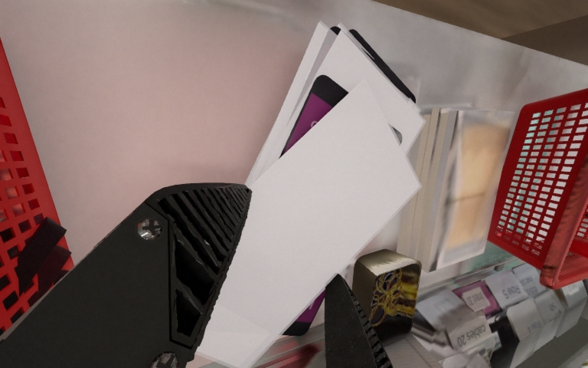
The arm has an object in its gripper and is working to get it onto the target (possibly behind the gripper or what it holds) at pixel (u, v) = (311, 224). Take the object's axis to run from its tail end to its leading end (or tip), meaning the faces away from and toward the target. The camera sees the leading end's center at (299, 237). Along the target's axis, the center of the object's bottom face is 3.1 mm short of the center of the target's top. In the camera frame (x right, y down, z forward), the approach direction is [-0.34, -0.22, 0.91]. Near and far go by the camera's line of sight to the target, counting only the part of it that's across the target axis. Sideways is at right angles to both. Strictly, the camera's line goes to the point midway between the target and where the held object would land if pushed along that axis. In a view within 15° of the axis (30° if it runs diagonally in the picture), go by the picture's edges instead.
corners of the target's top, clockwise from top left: (319, 69), (405, 135), (305, 337), (199, 330)

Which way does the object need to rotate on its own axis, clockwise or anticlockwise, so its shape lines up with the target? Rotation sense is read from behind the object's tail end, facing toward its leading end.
anticlockwise

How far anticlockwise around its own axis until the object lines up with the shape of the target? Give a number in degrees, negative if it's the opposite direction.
22

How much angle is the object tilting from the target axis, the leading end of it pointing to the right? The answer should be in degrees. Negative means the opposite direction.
1

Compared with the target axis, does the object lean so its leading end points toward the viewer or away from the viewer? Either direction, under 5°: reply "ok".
ok

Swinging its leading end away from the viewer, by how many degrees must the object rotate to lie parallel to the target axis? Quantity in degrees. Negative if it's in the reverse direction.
1
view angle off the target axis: 35°

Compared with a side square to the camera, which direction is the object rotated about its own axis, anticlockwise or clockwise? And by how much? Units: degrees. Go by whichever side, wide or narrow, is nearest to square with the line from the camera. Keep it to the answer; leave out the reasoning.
anticlockwise, 8°
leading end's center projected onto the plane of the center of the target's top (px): (297, 234)
